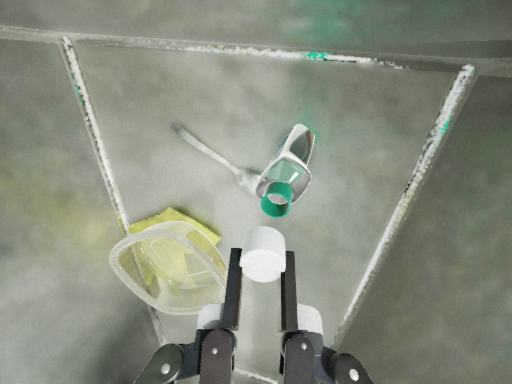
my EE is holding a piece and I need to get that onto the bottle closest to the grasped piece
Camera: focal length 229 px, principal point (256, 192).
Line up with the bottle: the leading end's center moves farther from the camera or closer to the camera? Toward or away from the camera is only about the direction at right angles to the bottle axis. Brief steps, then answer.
Leading end at (264, 242), bottle at (275, 205)
Gap along the axis ≈ 31.4 mm
Pushed straight on, it lands at (274, 210)
Its miss has a component of 5.2 px farther from the camera
Scale that way ≈ 1.2 px/mm
Offset = 5.2 / 1.2 = 4.3 mm
=> closer
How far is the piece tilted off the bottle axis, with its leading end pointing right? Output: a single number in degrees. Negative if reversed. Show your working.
Leading end at (264, 242)
10 mm back along its center line: (263, 255)
If it were straight, that would be at (260, 255)
The difference has a component of 2.8 px right
At about 1.9 px/mm, that's 2.8 / 1.9 = 1.5 mm
Its back end leans asin(1.5 / 10) = 9° that way, so its leading end points left
=> -9
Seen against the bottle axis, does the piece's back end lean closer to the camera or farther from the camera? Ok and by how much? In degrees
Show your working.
If it were straight, the piece would be seen about 45° from end-on
It's seen about 42° from end-on
Its back end leans 45 - 42 = 3° closer to the camera, so its leading end points farther from the camera
=> closer, 3 deg
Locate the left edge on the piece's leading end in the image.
(244, 237)
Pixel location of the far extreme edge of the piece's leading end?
(259, 256)
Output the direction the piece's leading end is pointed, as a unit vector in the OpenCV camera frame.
[0.09, -0.49, 0.87]
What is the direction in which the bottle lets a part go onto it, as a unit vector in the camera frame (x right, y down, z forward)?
[0.25, -0.51, 0.83]
